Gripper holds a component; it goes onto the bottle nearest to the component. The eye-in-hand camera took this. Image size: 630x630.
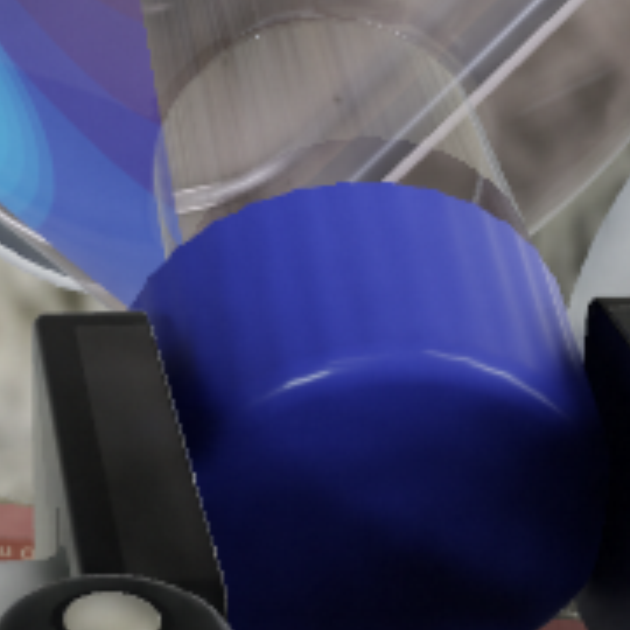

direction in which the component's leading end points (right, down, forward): [0.00, -0.55, 0.84]
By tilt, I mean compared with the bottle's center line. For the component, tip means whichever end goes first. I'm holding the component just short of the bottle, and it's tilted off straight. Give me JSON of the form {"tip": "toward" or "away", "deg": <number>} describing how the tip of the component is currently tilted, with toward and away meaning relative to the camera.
{"tip": "toward", "deg": 12}
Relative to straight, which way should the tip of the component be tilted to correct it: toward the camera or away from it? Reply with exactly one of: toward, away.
away
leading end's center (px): [339, 360]
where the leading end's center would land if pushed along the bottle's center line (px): [326, 312]
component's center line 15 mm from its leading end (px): [378, 518]
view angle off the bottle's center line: 30°
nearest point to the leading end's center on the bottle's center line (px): [369, 348]
